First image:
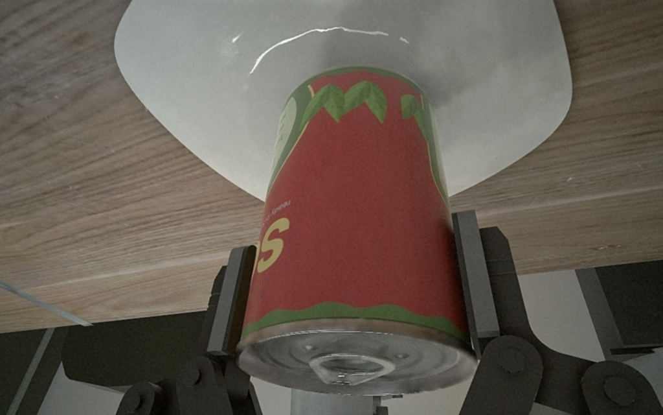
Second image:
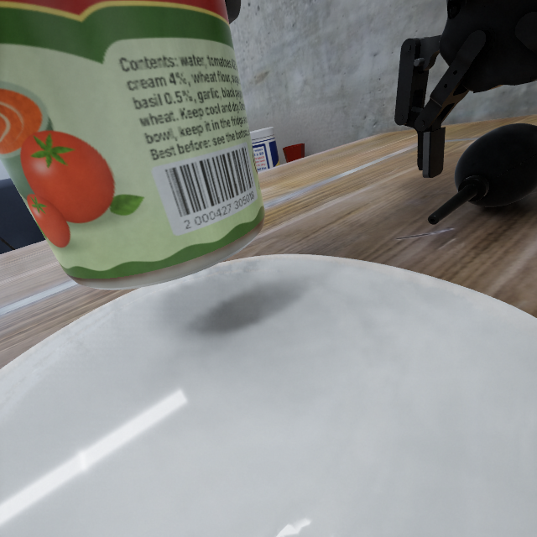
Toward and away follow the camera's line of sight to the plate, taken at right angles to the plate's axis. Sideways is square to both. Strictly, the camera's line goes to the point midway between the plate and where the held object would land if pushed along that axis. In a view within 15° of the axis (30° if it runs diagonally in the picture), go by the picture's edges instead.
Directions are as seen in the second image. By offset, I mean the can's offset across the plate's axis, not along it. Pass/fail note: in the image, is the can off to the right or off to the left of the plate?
Off to the right
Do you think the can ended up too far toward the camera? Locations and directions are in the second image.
No
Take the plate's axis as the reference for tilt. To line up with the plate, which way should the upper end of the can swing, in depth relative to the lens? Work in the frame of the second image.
Away from the lens
